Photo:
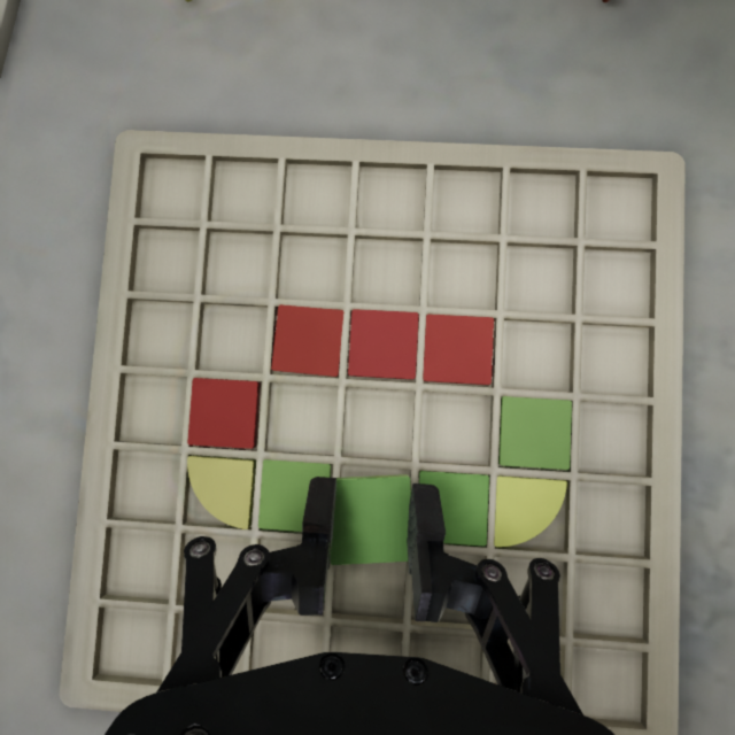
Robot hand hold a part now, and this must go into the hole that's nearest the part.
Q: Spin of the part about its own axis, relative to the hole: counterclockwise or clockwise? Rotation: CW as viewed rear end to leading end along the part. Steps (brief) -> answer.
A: Across its leading end, its midline runs from [329, 519] to [410, 515]
Matched to the hole, that would run from [329, 515] to [410, 519]
So it's rolled about 6° counterclockwise
Answer: Counterclockwise

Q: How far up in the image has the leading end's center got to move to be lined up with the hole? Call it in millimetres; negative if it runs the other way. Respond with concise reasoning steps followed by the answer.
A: Leading end at [370, 517], hole at [373, 503]
Gap along the axis ≈ 25.5 mm
Pushed straight in, it lands at [372, 498]
Its miss has a component of 4.2 px up in the image
Scale that way ≈ 2.73 px/mm
Offset = 4.2 / 2.73 = 1.5 mm
Answer: -1.5

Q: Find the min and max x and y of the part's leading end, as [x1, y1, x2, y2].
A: [328, 474, 412, 561]

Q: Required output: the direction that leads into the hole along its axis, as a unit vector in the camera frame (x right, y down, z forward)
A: [0.04, 0.06, 1.00]

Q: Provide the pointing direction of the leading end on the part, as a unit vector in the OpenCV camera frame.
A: [-0.03, 0.07, 1.00]
